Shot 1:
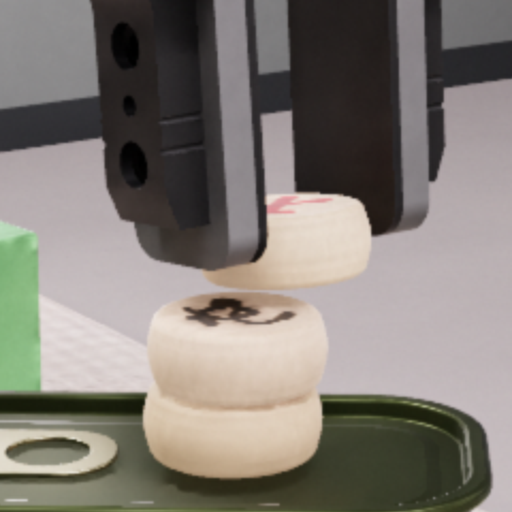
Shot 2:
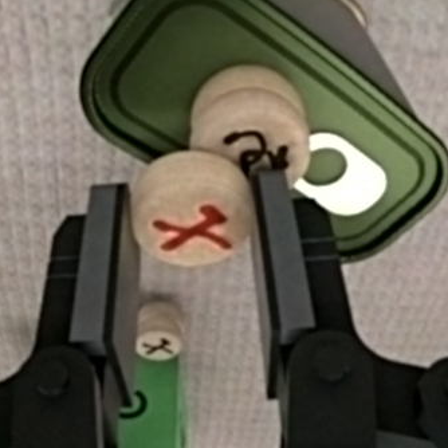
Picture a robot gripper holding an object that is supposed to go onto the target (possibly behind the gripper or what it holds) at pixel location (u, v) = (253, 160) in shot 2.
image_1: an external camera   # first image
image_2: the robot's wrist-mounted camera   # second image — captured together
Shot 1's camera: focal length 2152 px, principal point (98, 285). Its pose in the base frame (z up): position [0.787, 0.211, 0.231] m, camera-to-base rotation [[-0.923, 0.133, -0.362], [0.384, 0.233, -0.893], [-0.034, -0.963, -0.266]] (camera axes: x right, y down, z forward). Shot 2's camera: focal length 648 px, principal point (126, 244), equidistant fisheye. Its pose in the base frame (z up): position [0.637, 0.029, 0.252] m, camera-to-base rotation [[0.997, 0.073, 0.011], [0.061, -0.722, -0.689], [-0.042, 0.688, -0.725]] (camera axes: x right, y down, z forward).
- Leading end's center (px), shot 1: (285, 275)
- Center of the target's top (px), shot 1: (236, 312)
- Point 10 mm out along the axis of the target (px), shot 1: (235, 241)
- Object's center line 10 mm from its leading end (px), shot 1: (281, 206)
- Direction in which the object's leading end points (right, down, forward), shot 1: [0.07, 0.98, 0.19]
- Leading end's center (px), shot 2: (190, 192)
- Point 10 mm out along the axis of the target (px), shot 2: (259, 192)
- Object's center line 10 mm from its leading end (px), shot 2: (192, 228)
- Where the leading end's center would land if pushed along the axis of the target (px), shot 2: (190, 187)
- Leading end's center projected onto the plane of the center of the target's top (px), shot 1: (285, 287)
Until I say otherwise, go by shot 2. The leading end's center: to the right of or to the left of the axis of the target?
Left
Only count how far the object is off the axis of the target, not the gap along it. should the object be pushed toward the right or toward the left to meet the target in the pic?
toward the right
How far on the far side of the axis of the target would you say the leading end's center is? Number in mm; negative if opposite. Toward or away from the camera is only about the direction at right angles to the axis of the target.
+4.8
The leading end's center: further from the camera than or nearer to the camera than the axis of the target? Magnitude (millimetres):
4.8 mm further
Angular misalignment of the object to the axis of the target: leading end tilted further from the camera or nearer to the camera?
Nearer
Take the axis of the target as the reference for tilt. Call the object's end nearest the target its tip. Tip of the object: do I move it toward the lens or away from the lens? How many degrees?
Away from the lens, 4.9°
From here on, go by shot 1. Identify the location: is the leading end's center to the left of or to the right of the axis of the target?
Right
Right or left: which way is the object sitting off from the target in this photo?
right
